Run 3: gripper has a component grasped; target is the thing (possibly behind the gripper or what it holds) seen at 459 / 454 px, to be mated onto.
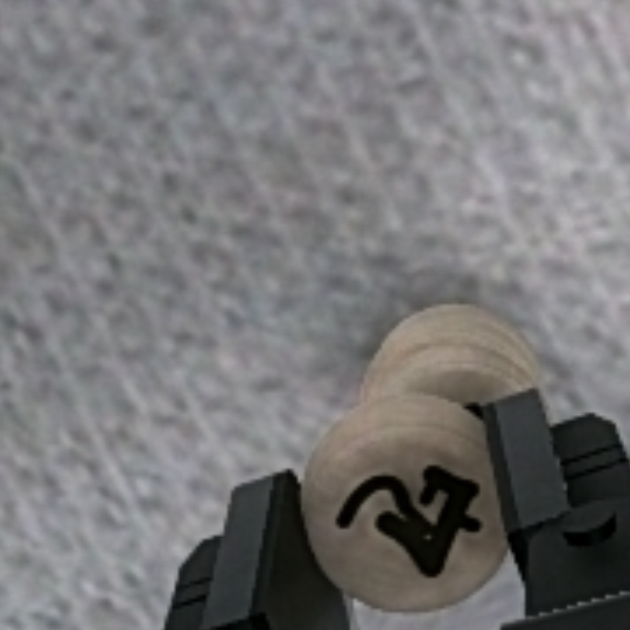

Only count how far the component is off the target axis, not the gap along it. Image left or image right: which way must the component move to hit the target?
Image right
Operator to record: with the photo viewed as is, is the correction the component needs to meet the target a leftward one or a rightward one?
Rightward
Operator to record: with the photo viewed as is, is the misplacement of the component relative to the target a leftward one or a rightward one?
Leftward
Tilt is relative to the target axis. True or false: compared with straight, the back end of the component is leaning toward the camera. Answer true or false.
false
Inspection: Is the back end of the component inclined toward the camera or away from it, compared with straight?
The back end is inclined 7° away from the camera.
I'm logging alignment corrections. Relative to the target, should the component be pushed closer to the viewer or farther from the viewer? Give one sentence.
It should be pushed farther from the viewer.
